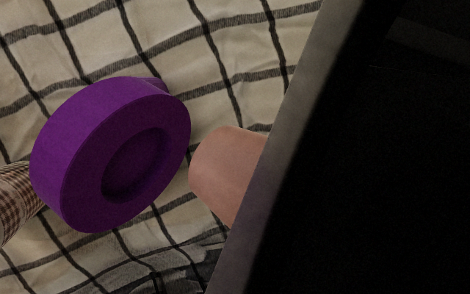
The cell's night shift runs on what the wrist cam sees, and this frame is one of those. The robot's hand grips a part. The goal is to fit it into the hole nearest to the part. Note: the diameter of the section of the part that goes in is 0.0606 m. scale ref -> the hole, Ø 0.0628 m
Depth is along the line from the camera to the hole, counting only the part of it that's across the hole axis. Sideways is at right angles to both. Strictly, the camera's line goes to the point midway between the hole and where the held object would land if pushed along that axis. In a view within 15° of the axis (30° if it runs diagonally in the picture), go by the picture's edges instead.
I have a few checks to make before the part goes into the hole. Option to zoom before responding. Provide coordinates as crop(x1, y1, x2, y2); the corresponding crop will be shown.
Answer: crop(80, 30, 330, 280)
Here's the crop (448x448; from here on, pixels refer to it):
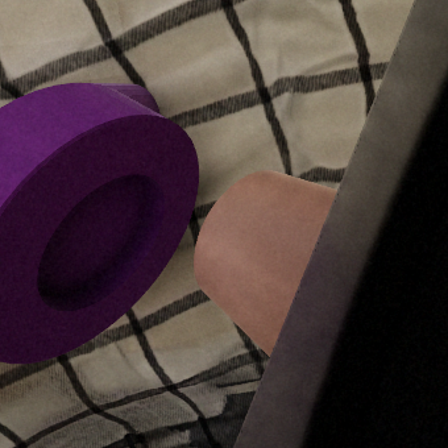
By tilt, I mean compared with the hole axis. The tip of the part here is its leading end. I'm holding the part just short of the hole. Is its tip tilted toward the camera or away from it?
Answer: Away from the camera.
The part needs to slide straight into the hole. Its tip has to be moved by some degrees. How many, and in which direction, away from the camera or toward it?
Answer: 17 degrees, toward the camera.
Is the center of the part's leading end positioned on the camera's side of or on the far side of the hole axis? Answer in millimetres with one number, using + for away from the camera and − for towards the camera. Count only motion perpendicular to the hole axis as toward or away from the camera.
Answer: 16.0
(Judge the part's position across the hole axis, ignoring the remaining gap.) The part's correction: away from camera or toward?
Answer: Toward the camera.
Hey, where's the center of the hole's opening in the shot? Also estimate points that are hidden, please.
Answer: [108, 243]
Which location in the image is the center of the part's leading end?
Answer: [246, 234]
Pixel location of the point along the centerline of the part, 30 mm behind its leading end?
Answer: [301, 266]
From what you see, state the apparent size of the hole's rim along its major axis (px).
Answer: 164 px
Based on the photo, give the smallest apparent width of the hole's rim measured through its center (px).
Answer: 88 px
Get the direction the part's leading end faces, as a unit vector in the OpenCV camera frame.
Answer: [-0.73, -0.37, 0.57]
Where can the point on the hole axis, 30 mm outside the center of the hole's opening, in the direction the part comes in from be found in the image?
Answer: [164, 283]
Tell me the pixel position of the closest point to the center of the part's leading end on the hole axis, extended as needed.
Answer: [186, 298]
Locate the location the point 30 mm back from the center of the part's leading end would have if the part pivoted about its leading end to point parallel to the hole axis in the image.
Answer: [306, 272]
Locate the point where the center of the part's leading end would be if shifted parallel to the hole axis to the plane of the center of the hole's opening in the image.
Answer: [173, 189]
